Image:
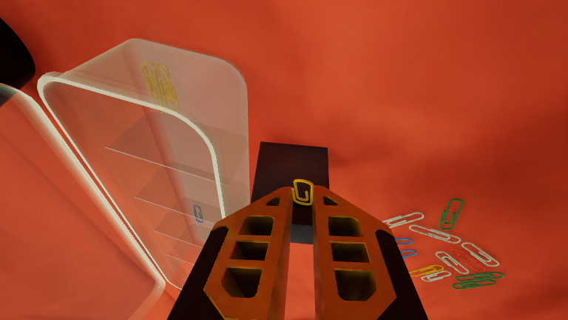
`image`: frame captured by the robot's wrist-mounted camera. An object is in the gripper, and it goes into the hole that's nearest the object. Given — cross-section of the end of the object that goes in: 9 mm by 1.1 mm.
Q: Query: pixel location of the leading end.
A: (303, 203)

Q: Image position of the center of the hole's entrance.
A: (298, 202)

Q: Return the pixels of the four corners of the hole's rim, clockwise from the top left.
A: (285, 195), (312, 198), (312, 208), (284, 206)

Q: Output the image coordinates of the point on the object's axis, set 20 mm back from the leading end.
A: (301, 191)

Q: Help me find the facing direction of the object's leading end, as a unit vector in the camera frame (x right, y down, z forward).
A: [0.08, 0.39, 0.92]

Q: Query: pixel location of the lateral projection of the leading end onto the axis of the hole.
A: (300, 189)

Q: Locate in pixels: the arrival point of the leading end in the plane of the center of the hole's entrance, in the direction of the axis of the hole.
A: (300, 216)

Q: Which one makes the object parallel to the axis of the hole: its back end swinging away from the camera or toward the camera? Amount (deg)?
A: away, 19°

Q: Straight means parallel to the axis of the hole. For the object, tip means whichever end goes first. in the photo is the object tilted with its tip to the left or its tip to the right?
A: right

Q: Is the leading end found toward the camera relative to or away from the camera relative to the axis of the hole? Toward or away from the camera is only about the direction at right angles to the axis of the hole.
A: toward

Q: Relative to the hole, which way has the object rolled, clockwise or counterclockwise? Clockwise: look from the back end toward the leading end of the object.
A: clockwise
